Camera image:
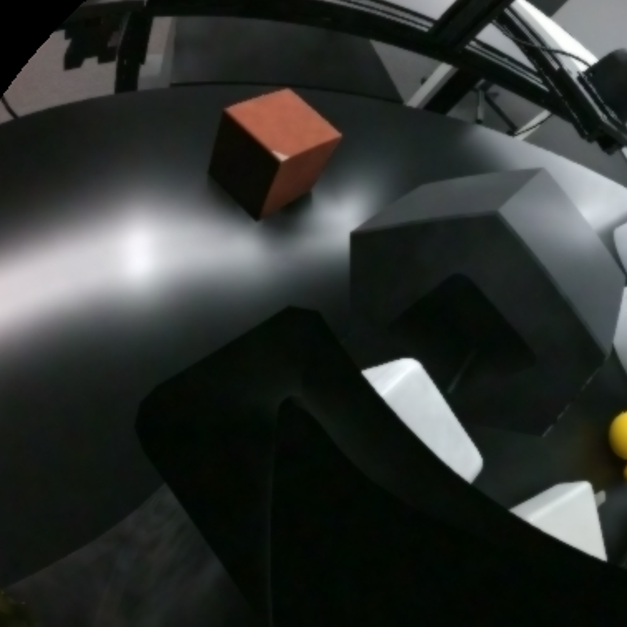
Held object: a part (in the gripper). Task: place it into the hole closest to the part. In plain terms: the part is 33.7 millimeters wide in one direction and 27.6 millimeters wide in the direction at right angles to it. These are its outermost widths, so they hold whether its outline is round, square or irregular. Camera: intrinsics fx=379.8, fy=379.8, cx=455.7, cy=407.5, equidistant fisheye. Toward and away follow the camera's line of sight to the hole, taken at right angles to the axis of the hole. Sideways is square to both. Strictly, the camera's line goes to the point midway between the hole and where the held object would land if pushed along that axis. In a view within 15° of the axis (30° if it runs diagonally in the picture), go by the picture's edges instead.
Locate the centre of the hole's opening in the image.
(455, 343)

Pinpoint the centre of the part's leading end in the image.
(408, 414)

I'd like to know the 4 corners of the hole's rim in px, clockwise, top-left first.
(382, 328), (460, 268), (542, 362), (452, 397)

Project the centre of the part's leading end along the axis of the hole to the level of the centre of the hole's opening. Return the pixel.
(455, 344)

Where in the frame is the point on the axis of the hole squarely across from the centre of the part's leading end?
(407, 413)

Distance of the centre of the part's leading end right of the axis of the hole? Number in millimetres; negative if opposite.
0.2

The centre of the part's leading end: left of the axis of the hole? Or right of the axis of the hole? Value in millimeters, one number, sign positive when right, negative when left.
0.2

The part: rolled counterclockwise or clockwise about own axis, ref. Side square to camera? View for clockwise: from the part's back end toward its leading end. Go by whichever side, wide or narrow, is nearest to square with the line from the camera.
Clockwise

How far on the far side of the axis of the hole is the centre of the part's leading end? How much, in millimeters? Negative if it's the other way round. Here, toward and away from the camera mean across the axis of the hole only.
0.4

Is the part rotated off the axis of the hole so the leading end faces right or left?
Right

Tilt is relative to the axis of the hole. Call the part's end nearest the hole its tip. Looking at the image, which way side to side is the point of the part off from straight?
Right

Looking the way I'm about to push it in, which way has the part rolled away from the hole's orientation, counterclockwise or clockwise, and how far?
Clockwise, 8.1°.
